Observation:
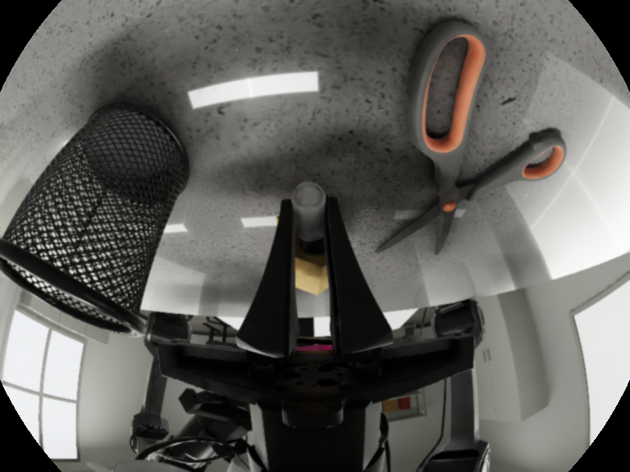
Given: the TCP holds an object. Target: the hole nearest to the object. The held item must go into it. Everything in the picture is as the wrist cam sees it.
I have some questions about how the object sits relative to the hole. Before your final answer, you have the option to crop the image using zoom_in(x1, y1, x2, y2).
zoom_in(260, 160, 390, 290)
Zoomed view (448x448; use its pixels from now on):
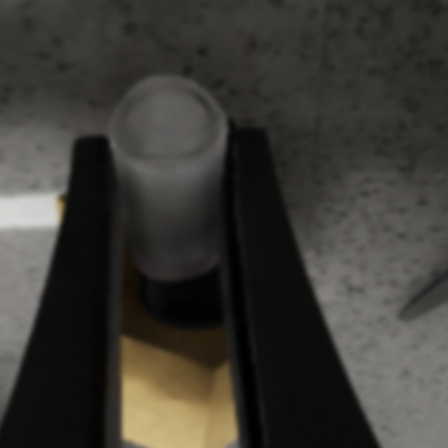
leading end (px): (176,243)
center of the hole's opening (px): (198,282)
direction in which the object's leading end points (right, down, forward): [0.02, 0.47, 0.88]
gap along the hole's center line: 7.9 mm
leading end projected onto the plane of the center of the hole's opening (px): (174,270)
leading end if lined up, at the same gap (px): (201,255)

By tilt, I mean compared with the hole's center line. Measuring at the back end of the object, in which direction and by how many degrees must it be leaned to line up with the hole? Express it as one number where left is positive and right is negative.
-4°

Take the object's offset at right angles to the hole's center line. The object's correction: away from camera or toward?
Toward the camera.

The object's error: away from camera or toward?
Away from the camera.

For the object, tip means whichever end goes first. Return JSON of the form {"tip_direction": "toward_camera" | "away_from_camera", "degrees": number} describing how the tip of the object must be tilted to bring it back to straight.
{"tip_direction": "toward_camera", "degrees": 8}
